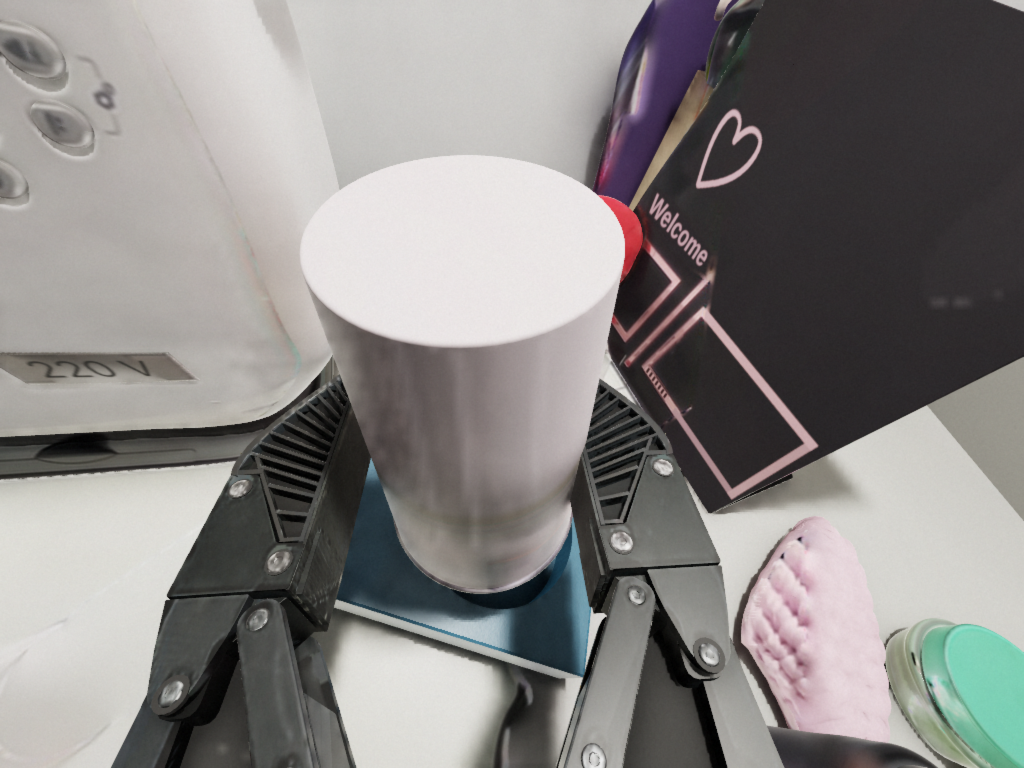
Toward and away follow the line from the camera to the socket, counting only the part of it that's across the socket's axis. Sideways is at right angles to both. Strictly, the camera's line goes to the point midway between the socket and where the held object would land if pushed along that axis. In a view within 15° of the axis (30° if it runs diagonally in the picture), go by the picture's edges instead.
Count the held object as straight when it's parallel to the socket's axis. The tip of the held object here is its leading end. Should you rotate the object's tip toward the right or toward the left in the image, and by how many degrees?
Toward the left, 11°
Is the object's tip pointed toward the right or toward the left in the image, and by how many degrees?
Toward the right, 11°
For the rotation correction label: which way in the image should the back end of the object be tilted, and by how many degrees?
Right, 11°
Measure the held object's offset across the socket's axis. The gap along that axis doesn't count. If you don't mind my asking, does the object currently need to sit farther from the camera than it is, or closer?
farther
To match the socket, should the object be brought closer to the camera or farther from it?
Farther
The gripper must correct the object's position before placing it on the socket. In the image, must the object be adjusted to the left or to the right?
To the right
